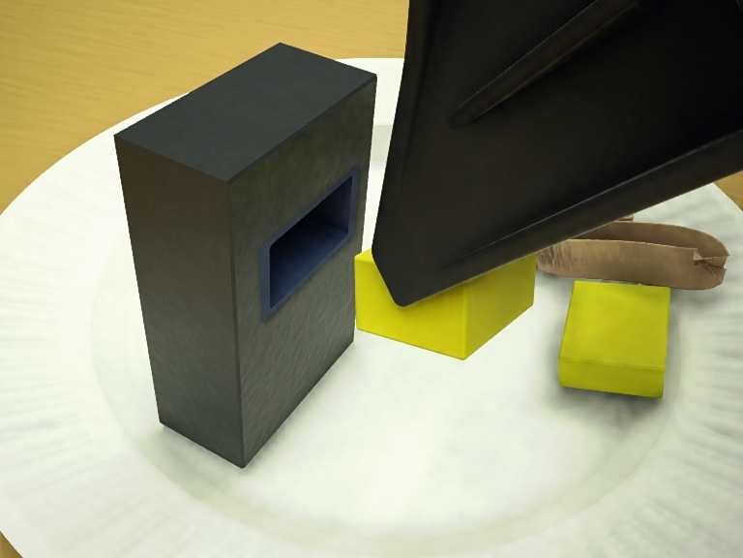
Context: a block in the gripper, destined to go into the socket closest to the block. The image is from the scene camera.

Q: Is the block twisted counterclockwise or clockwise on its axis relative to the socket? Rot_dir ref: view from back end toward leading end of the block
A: clockwise
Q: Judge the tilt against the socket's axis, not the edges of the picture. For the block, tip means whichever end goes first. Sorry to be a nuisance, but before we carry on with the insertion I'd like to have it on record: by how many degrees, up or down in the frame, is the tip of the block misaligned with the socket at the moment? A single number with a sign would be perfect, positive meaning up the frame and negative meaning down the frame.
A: -8°
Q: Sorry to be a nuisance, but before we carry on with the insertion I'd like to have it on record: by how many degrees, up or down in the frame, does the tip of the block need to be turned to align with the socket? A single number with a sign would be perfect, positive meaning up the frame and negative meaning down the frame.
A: +8°
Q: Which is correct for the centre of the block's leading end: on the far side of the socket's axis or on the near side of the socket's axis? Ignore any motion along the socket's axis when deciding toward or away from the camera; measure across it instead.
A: far side
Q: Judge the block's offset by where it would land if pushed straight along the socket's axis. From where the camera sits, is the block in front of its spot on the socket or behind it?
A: behind
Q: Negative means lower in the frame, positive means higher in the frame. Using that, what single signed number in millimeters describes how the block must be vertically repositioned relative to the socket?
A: -1.1 mm
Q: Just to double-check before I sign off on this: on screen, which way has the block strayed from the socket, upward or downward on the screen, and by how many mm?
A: Upward, 1.1 mm
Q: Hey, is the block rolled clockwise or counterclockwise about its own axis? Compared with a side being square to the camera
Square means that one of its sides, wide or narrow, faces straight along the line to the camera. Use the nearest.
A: counterclockwise
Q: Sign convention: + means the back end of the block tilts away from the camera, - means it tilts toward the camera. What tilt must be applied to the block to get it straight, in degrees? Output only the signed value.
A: +14
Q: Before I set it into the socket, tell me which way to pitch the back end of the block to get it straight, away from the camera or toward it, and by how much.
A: Away from the camera by 14°
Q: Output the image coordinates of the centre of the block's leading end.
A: [396, 270]
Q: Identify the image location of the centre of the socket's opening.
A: [312, 240]
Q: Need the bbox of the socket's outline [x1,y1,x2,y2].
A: [269, 174, 352, 310]
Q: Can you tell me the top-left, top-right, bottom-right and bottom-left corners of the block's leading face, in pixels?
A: [352, 255], [434, 215], [433, 282], [354, 330]
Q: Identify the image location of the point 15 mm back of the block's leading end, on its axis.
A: [459, 284]
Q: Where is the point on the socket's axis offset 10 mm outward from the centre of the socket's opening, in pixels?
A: [352, 257]
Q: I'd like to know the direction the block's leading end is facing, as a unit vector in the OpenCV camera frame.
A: [-0.82, -0.20, 0.54]
